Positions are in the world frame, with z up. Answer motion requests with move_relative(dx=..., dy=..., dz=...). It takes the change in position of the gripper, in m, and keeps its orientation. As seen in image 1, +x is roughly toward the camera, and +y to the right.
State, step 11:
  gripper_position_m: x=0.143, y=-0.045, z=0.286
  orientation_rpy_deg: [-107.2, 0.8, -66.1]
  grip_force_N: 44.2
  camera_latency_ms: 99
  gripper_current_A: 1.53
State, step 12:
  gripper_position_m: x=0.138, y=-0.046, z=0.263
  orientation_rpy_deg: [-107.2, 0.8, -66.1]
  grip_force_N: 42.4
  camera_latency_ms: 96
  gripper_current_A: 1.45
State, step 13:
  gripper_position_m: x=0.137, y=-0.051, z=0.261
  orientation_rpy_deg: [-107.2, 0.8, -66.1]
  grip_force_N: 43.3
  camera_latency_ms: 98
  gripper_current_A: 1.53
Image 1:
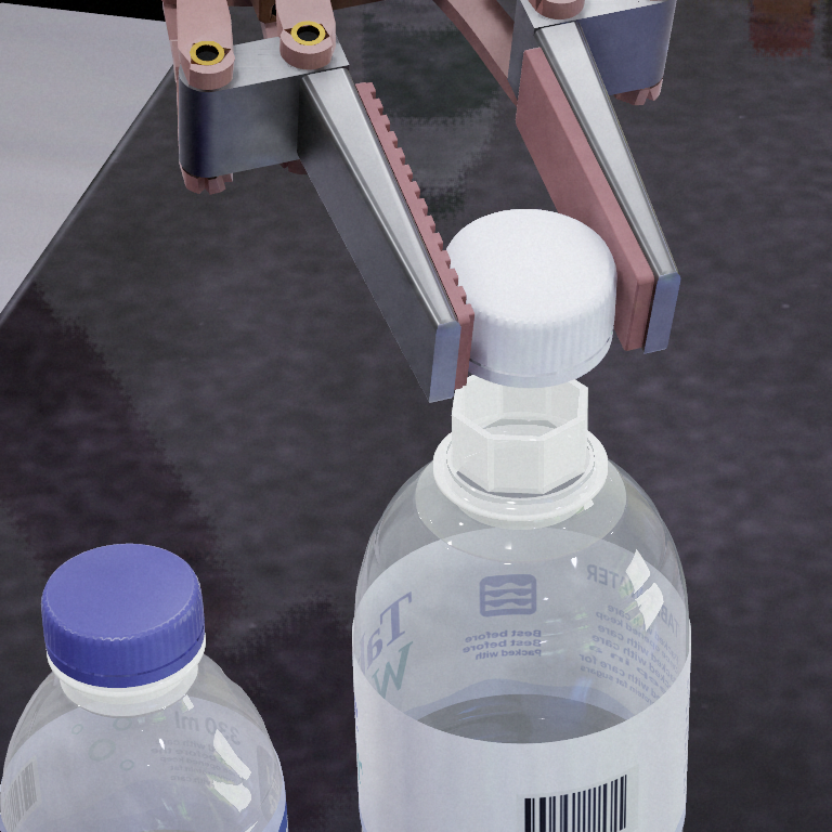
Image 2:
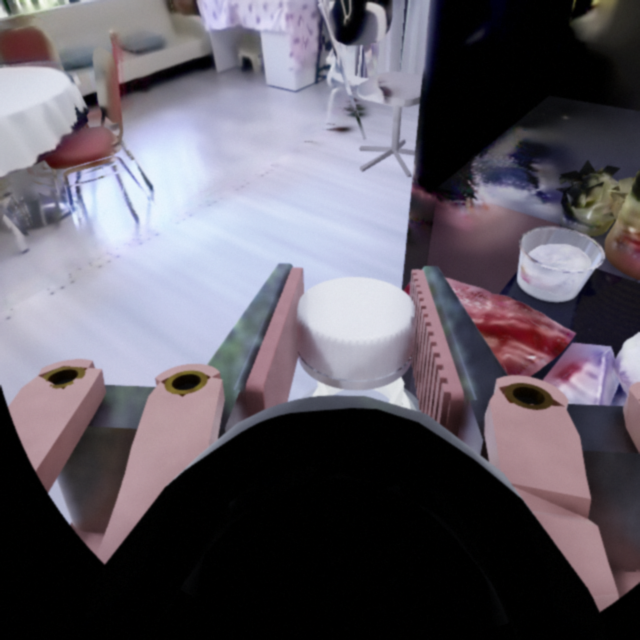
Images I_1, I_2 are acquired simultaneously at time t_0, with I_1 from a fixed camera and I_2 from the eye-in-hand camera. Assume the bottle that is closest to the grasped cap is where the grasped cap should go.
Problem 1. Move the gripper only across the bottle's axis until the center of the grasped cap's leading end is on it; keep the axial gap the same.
move_relative(dx=0.002, dy=-0.001, dz=0.000)
